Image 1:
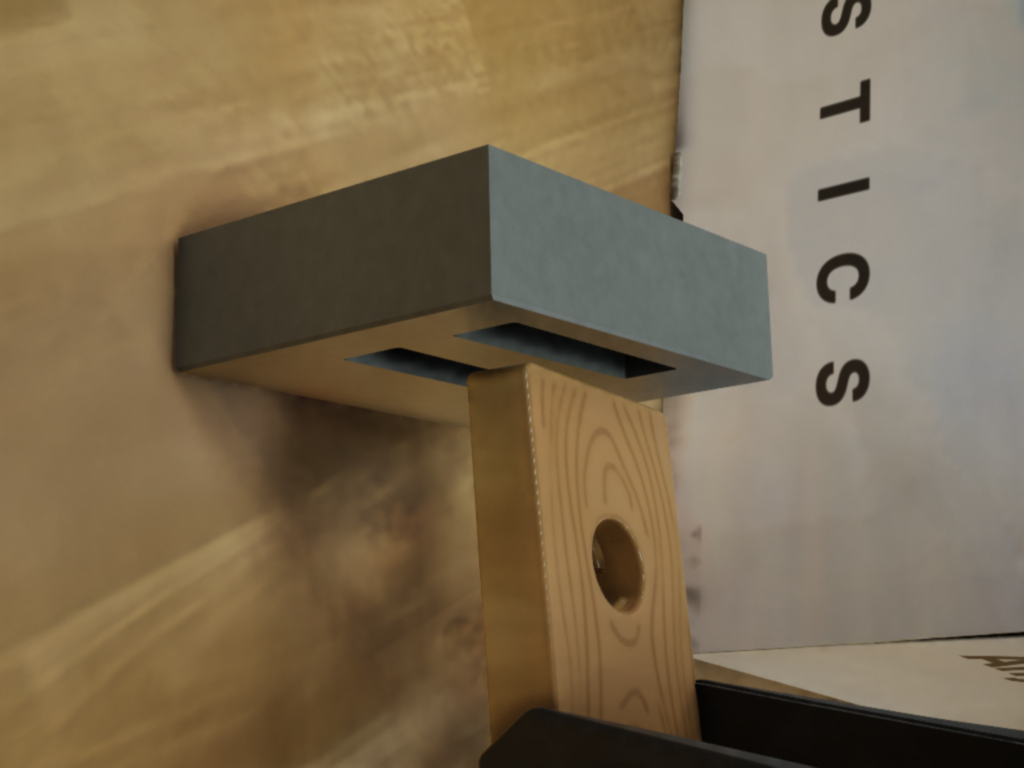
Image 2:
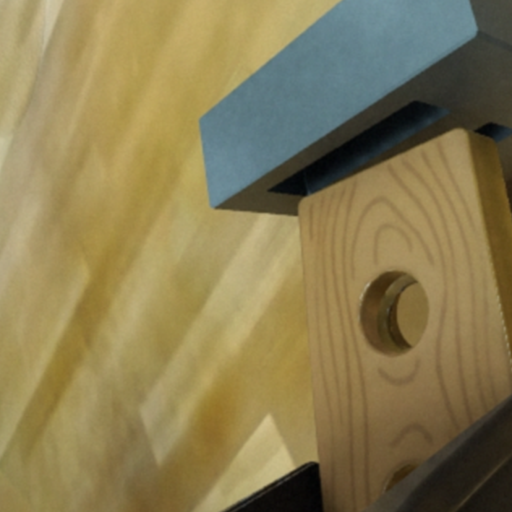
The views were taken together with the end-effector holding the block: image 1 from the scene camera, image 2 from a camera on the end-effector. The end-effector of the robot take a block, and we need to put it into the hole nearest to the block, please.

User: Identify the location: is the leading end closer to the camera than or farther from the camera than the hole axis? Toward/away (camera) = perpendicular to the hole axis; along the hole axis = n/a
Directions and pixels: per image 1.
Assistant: Farther

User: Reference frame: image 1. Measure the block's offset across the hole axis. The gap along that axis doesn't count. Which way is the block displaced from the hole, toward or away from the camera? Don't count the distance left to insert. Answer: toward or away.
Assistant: away

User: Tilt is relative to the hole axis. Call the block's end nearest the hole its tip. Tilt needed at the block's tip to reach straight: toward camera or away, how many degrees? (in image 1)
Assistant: Toward, 4°

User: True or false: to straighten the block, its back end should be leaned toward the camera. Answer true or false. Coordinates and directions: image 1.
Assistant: false
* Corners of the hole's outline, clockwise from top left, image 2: [265, 191], [412, 99], [454, 111], [308, 196]
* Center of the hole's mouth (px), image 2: [353, 154]

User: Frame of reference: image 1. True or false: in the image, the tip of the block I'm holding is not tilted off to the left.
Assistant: False
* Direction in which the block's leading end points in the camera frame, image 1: [-0.07, -0.96, 0.27]
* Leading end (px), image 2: [387, 166]
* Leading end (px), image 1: [572, 387]
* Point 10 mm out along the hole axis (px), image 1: [574, 419]
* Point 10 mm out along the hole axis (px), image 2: [363, 204]
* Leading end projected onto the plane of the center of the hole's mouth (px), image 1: [572, 361]
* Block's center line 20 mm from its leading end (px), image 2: [403, 270]
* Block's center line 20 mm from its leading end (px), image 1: [583, 518]
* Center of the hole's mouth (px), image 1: [572, 352]

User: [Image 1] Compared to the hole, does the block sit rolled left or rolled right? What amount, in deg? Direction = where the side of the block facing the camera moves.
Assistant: 4 degrees right

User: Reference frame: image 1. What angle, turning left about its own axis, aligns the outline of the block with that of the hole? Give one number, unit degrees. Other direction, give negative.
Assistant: 4
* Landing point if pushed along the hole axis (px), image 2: [383, 147]

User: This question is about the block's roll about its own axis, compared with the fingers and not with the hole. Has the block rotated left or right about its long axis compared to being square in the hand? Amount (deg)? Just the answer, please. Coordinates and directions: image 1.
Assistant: 0 degrees
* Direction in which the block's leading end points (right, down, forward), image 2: [-0.13, -0.92, 0.36]
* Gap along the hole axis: 4 mm
